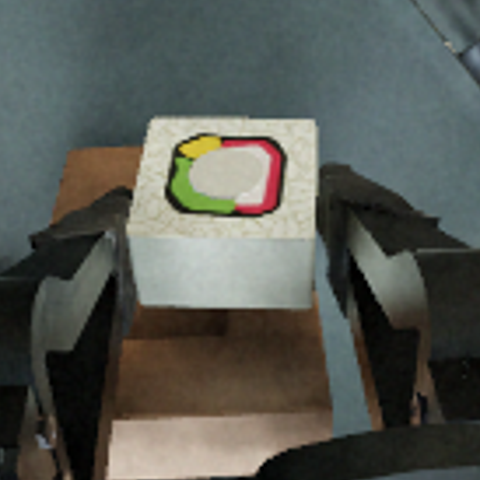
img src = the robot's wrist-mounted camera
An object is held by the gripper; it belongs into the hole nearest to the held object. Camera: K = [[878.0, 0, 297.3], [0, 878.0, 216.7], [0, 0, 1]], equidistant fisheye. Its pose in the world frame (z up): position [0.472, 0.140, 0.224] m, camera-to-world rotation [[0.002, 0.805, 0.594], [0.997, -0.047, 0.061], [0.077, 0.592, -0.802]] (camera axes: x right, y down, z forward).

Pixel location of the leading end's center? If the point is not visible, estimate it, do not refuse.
(230,245)
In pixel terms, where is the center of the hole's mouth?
(148,283)
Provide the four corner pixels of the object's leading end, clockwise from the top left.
(160,188), (313,190), (313,311), (138,307)
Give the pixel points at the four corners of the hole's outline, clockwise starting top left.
(79,237), (227,230), (229,335), (59,342)
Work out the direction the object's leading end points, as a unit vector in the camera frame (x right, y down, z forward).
[-0.01, 0.72, 0.70]
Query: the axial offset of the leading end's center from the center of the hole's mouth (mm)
14 mm
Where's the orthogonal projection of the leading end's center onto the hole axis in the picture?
(142,237)
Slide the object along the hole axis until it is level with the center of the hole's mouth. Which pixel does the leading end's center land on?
(233,292)
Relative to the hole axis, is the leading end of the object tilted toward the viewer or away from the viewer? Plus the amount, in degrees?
away, 8°
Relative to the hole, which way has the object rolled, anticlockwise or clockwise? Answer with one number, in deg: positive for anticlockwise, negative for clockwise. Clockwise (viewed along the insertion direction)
-5
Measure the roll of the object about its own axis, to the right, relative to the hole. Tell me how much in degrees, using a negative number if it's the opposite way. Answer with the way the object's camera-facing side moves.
-5
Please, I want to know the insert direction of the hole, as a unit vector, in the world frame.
[1.00, 0.00, 0.00]
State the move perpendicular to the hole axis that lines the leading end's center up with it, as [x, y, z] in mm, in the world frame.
[0.0, -20.4, -4.7]
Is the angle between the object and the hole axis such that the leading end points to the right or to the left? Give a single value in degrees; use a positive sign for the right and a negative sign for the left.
+1
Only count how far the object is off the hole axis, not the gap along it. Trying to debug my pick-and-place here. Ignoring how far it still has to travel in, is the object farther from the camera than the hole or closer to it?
Closer
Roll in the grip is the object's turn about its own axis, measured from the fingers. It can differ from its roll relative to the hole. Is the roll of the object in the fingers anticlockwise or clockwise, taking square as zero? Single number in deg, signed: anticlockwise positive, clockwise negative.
-6
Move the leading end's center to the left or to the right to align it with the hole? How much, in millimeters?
left, 20 mm
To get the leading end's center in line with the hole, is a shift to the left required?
yes
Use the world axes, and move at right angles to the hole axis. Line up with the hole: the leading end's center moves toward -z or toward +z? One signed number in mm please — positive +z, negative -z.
-5
